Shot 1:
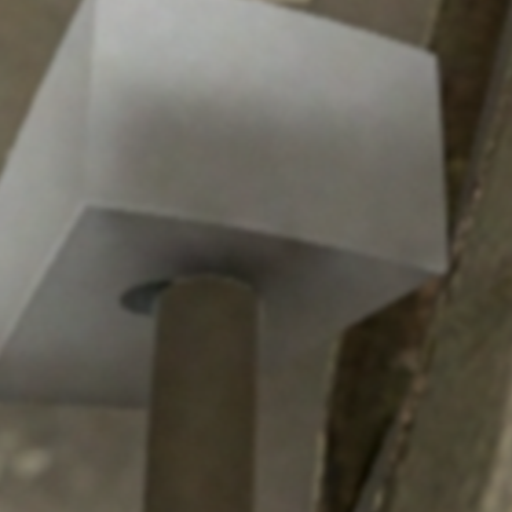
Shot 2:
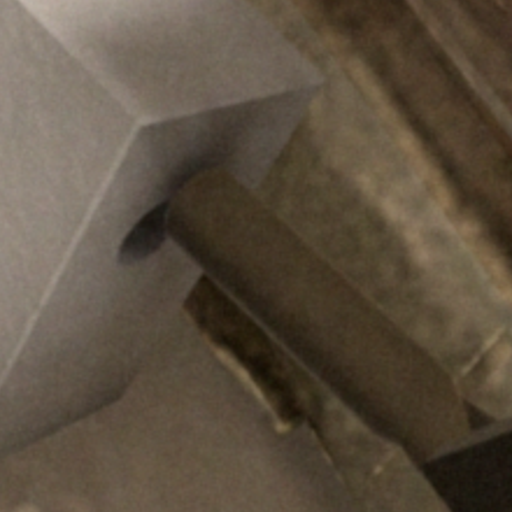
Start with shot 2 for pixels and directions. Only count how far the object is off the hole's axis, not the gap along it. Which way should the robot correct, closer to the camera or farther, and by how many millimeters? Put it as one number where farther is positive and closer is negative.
+2.6 mm
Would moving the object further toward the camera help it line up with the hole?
No
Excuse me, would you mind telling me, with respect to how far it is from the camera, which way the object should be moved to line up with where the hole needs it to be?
Farther from the camera
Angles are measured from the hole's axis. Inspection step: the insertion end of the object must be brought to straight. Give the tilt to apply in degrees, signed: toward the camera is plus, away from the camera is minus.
7°
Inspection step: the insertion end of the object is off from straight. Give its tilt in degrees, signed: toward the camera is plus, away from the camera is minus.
-7°
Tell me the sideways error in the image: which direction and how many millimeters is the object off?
Right, 5.9 mm
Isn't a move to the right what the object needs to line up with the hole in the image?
No
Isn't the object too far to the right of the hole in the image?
Yes
